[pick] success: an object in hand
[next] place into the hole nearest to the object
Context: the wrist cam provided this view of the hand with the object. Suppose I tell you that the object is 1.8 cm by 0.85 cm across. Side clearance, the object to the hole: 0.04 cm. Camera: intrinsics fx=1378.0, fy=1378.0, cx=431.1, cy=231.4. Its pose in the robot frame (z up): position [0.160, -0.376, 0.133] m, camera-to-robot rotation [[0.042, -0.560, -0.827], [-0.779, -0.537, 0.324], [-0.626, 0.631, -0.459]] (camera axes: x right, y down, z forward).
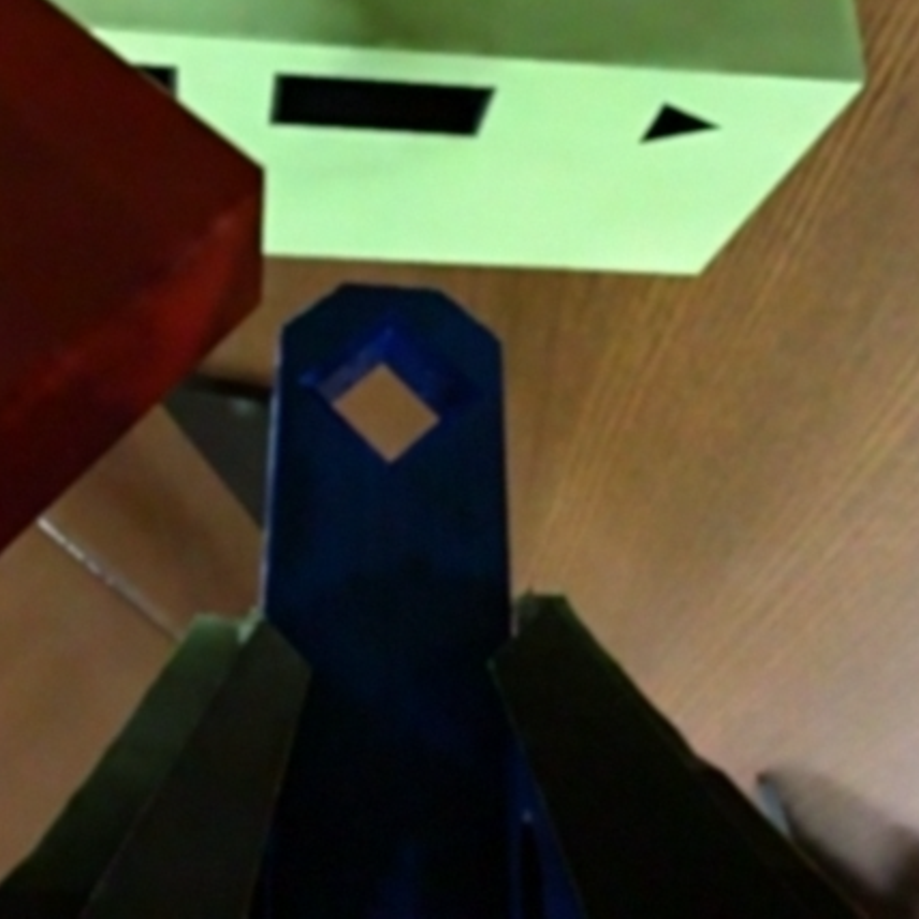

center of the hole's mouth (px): (380, 106)
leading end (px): (387, 308)
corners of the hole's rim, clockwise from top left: (282, 74), (488, 88), (469, 135), (276, 123)
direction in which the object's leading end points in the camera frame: [0.00, -0.84, 0.54]
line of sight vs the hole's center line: 61°
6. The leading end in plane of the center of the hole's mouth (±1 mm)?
no
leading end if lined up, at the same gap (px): (381, 322)
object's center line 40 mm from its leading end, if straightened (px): (391, 821)
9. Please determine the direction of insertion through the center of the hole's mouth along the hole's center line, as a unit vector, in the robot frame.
[0.17, 0.64, -0.75]
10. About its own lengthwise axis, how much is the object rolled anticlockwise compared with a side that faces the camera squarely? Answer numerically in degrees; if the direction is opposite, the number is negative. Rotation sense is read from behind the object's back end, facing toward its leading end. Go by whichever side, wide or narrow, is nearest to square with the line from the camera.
-6
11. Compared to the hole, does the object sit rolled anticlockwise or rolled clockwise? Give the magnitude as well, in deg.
anticlockwise, 1°
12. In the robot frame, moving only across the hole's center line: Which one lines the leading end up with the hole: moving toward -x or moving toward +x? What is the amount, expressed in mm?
-x, 3 mm
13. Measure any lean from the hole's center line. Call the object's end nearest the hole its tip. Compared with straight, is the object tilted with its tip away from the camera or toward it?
It's tilted with its tip away from the camera.
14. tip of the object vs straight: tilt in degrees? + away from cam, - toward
+9°
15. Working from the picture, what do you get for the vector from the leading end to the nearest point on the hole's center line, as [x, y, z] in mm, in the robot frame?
[-3.3, 0.7, -0.1]
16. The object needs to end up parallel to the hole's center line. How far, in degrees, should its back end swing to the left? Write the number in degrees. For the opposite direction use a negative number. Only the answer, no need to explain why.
-1
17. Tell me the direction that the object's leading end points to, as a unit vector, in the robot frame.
[0.02, 0.63, -0.78]
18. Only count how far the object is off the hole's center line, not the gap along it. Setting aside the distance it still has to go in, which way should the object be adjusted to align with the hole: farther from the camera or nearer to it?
Farther
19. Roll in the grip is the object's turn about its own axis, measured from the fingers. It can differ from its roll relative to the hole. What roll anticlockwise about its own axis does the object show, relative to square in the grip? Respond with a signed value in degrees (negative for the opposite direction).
-7
